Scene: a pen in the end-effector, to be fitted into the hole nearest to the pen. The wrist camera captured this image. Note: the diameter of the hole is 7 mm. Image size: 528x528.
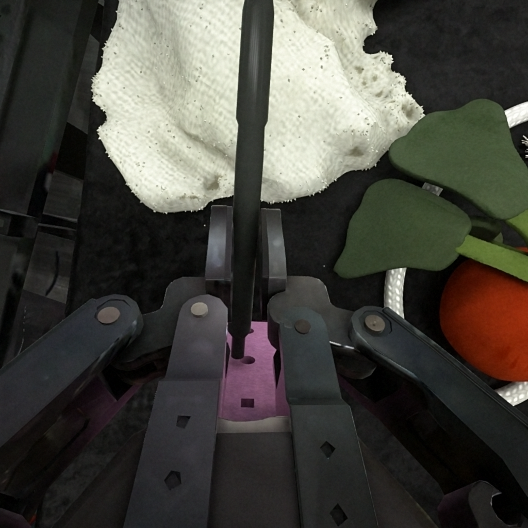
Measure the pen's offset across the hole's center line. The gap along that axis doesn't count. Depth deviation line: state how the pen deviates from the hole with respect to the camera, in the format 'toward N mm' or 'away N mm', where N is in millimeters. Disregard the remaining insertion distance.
toward 3.2 mm

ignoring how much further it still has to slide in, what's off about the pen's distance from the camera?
it's too close

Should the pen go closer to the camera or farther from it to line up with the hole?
Farther

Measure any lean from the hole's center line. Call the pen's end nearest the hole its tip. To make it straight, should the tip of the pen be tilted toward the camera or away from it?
The tip should be tilted 5.5° toward the camera.

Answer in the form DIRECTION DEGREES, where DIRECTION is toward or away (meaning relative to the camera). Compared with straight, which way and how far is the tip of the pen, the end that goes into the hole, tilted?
away 5.5

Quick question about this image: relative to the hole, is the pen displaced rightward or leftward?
It's displaced leftward.
